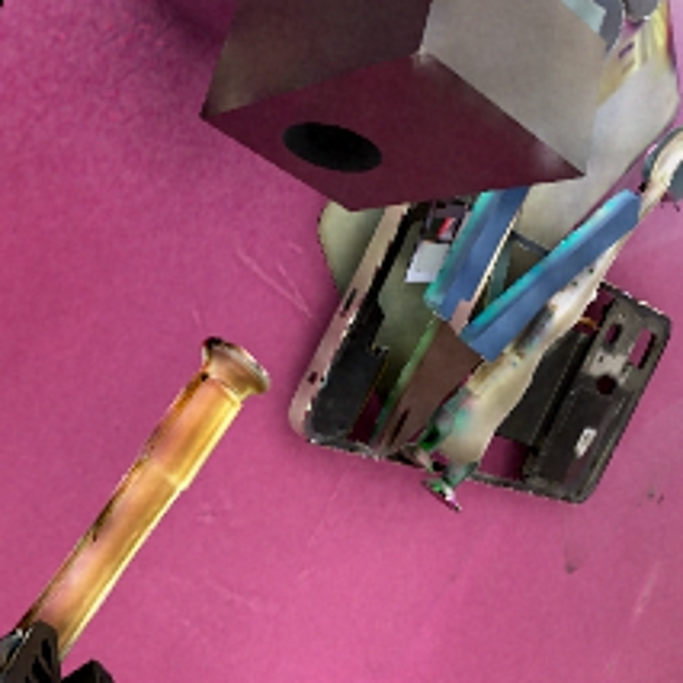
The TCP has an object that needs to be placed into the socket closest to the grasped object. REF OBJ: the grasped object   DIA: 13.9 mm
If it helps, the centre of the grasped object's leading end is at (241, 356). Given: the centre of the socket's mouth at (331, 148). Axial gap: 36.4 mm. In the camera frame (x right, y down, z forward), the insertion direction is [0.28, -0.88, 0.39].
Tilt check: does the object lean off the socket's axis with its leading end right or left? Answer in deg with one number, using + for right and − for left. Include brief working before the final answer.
Leading end at (241, 356)
30 mm back along its center line: (132, 511)
If it were straight, that would be at (187, 542)
The difference has a component of 60.8 px left
At about 6.46 px/mm, that's 60.8 / 6.46 = 9.4 mm
Its rear end leans asin(9.4 / 30) = 18° that way, so its leading end points right
Final answer: +18

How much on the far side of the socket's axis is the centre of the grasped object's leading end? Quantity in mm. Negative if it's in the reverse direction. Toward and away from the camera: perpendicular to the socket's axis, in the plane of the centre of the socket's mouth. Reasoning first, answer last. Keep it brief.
Leading end at (241, 356), socket at (331, 148)
Gap along the axis ≈ 36.4 mm
Pushed straight in, it lands at (296, 165)
Its miss has a component of 25.7 px to the far side
Scale that way ≈ 2.31 px/mm
Offset = 25.7 / 2.31 = 11.1 mm
Final answer: +11.1

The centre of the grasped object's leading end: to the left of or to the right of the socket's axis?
Left

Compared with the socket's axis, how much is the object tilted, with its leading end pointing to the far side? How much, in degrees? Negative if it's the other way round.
+6

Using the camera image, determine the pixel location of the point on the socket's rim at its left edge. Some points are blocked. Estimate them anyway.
(281, 134)

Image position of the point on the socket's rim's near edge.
(338, 126)

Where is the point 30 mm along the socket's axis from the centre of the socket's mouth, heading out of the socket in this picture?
(286, 313)
